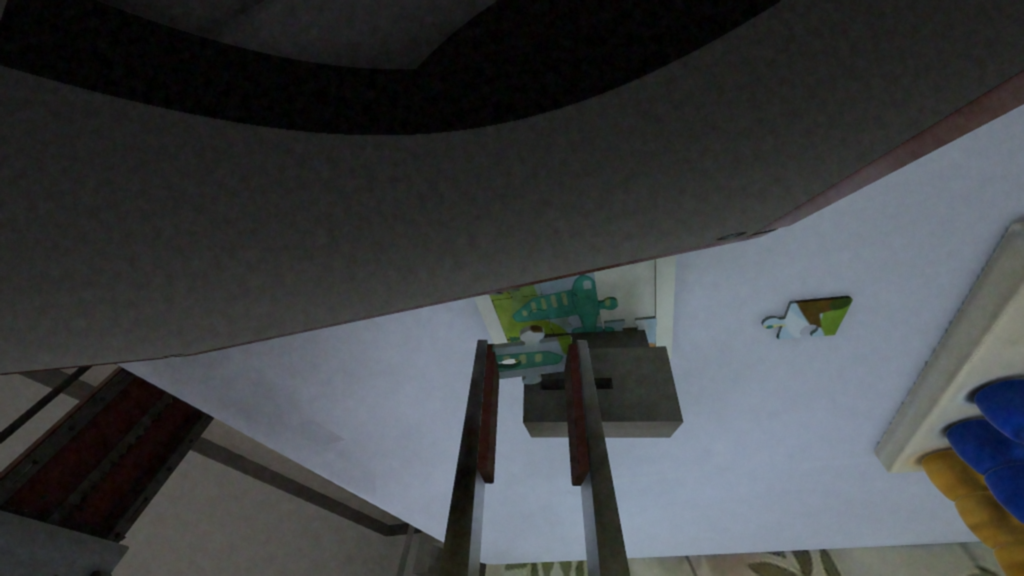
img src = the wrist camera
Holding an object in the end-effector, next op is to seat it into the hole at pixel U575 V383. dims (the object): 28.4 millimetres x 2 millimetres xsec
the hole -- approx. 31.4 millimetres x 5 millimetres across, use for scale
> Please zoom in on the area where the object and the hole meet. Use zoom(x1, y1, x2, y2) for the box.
zoom(460, 240, 700, 480)
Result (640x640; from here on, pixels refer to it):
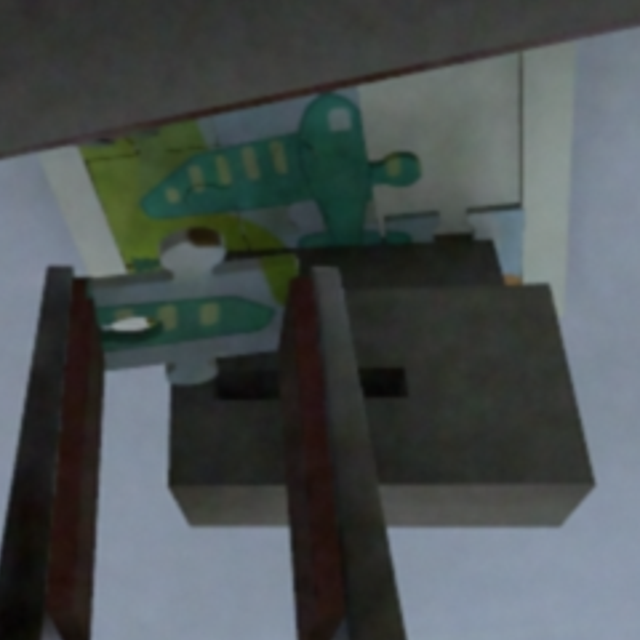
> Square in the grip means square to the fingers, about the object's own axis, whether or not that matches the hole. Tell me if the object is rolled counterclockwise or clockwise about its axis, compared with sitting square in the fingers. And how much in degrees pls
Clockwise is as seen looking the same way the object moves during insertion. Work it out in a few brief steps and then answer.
Across its leading end, its midline runs from (172, 381) to (210, 376)
Square in the fingers, that would run from (172, 378) to (210, 379)
So it's rolled about 8° counterclockwise
So: 8° counterclockwise
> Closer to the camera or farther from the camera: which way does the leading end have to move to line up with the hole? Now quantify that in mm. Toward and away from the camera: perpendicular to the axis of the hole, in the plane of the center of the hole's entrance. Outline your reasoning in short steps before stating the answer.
Leading end at (191, 378), hole at (307, 383)
Gap along the axis ≈ 2.0 mm
Pushed straight in, it lands at (192, 383)
Its miss has a component of 23.1 px farther from the camera
Scale that way ≈ 5.9 px/mm
Offset = 23.1 / 5.9 = 3.9 mm
So: 3.9 mm closer
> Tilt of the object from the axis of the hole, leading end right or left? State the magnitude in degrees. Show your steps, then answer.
Leading end at (191, 378)
30 mm back along its center line: (191, 300)
If it were straight, that would be at (164, 303)
The difference has a component of 26.9 px right
At about 7.13 px/mm, that's 26.9 / 7.13 = 3.8 mm
Its tail end leans asin(3.8 / 30) = 7° that way, so its leading end points left
So: 7° left
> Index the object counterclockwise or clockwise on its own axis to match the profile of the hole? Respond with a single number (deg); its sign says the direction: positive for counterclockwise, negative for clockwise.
-9
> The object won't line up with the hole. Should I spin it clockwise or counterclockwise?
Spin it 9° clockwise.
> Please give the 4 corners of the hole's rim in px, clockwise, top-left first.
(212, 371), (404, 366), (408, 397), (212, 400)
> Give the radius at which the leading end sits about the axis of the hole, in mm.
19.0
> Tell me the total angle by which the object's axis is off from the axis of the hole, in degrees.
7
